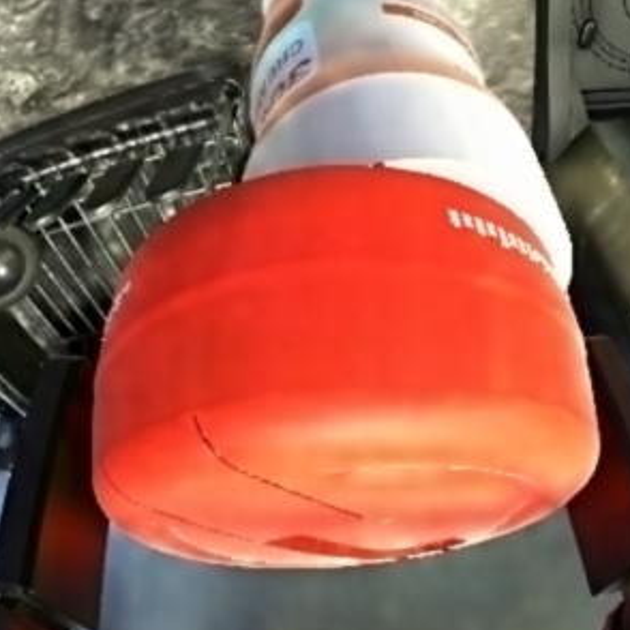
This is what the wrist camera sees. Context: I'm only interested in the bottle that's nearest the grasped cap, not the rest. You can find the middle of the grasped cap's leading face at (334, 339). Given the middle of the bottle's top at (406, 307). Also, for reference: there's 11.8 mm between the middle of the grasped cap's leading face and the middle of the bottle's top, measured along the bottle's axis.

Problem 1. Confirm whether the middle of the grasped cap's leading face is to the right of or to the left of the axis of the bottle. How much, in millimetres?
Left, 13 mm
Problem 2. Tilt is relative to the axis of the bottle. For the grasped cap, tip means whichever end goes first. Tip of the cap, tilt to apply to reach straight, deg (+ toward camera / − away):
-5°
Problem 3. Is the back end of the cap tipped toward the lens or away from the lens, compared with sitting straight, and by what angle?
Away from the lens, 5°
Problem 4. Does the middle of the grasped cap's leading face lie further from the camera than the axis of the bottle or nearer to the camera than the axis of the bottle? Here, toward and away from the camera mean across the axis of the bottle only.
Nearer
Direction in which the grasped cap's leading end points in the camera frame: [-0.10, -0.86, 0.50]
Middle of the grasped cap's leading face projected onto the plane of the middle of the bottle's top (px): (330, 287)
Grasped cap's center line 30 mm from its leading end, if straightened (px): (350, 511)
